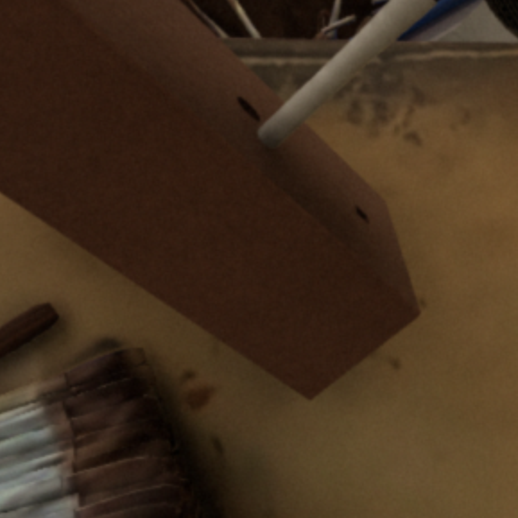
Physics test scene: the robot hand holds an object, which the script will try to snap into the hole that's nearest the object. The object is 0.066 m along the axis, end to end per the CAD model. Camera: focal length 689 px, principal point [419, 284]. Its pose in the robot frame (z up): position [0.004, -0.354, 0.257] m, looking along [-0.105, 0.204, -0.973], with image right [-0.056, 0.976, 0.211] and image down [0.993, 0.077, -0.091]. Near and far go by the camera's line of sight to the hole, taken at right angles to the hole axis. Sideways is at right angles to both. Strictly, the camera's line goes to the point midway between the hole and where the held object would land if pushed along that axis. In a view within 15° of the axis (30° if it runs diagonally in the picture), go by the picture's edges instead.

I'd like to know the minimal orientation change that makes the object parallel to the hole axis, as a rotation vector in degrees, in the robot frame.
[-5, -5, 1]

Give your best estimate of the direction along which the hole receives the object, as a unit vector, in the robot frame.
[0.61, -0.65, -0.45]

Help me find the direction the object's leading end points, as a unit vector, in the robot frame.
[0.56, -0.61, -0.56]

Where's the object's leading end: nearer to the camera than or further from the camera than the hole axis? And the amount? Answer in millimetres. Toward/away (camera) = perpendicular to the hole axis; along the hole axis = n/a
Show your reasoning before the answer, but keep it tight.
Leading end at [266, 139], hole at [248, 109]
Gap along the axis ≈ 1.0 mm
Pushed straight in, it lands at [262, 143]
Its miss has a component of 13.6 px nearer to the camera
Scale that way ≈ 1.4 px/mm
Offset = 13.6 / 1.4 = 9.7 mm
=> nearer, 9.7 mm

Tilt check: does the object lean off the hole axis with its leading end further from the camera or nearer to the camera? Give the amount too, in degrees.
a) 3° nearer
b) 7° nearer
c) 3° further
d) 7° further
d

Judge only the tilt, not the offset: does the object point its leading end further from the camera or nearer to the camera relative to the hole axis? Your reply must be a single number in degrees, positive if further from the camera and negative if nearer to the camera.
7
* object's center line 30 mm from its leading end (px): [382, 29]
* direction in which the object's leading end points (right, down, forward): [-0.75, 0.56, 0.36]
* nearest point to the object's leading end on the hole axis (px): [252, 105]
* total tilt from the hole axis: 7°
